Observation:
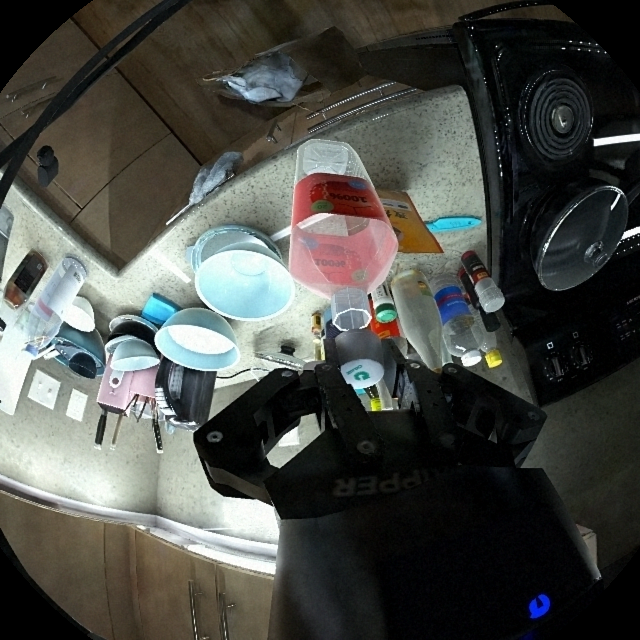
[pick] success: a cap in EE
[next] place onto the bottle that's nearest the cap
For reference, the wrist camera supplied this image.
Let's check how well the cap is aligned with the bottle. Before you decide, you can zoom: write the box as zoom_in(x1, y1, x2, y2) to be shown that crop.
zoom_in(290, 280, 400, 390)
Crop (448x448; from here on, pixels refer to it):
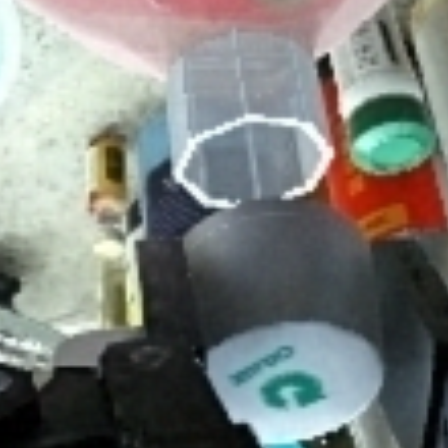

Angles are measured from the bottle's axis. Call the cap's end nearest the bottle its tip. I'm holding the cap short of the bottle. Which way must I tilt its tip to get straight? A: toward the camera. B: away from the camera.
A

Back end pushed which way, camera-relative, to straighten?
Away from the camera.
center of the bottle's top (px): [253, 164]
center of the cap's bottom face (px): [269, 271]
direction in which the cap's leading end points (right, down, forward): [-0.01, -0.65, 0.76]

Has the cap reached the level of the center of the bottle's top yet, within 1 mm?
no
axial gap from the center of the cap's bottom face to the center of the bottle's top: 20.8 mm
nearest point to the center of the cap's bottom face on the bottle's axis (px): [268, 270]
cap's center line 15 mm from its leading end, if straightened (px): [281, 355]
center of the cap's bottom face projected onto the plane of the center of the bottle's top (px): [254, 165]
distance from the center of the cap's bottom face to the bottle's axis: 0.3 mm
